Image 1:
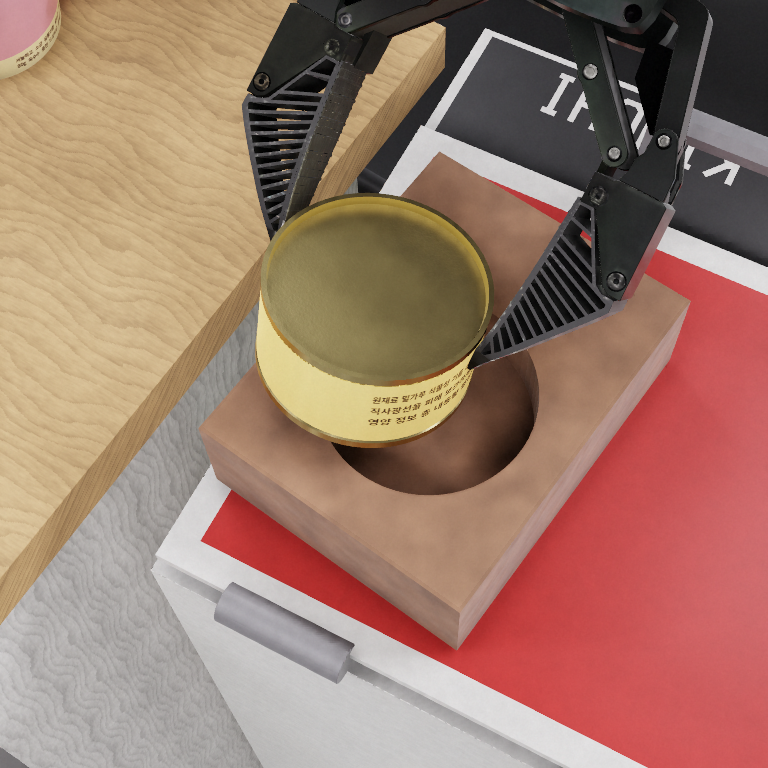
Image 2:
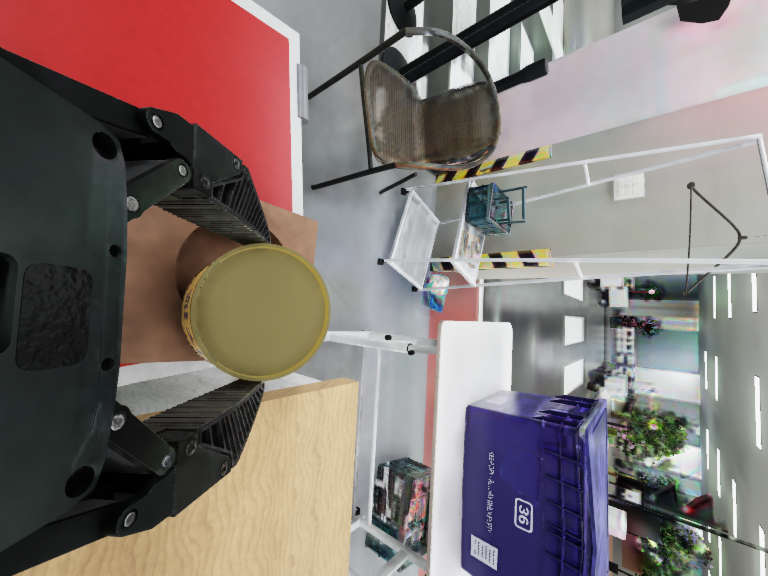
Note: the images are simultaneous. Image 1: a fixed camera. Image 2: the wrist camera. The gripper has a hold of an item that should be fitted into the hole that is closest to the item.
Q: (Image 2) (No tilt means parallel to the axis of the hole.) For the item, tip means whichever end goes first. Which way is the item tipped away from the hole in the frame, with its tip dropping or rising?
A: dropping

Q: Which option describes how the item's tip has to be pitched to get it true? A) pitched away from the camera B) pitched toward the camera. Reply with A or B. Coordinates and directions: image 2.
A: B

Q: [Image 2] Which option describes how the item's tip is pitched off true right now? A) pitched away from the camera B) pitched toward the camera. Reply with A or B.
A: A

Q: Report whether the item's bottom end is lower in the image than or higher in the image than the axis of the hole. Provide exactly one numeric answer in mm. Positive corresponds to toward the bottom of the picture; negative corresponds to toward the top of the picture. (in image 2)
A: 24.0

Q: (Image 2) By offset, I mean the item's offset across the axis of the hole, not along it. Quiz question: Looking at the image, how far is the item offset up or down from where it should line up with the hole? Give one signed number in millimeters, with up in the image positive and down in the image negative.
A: -24.0 mm

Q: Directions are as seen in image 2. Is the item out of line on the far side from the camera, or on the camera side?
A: On the far side from the camera, 1.7 mm.
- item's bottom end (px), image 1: (364, 353)
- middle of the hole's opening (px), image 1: (428, 391)
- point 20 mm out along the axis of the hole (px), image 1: (428, 365)
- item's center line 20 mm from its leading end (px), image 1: (371, 319)
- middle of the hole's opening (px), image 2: (241, 274)
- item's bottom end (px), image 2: (249, 311)
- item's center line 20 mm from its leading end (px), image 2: (258, 311)
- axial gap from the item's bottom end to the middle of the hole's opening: 8.2 mm
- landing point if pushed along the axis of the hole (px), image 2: (243, 311)
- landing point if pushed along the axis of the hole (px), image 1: (365, 364)
